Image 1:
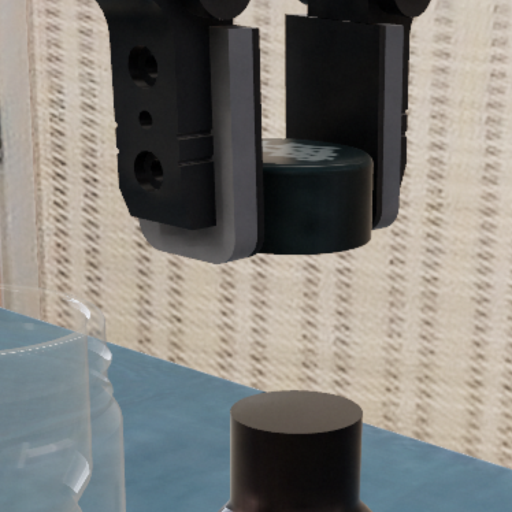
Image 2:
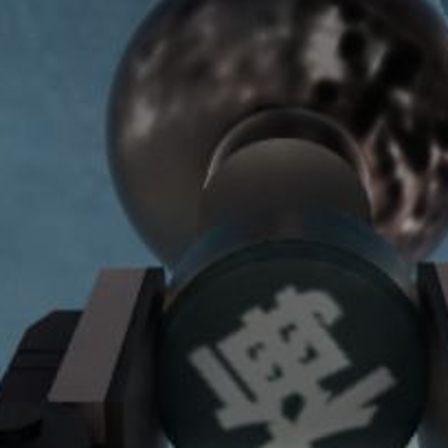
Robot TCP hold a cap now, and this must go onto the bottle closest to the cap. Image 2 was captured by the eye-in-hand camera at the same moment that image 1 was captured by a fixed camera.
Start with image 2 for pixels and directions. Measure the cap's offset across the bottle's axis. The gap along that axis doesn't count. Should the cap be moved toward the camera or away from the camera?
toward the camera
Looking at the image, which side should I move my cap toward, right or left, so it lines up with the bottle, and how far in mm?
Left, 1.8 mm
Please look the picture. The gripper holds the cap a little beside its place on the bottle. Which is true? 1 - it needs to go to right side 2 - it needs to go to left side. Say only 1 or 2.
2
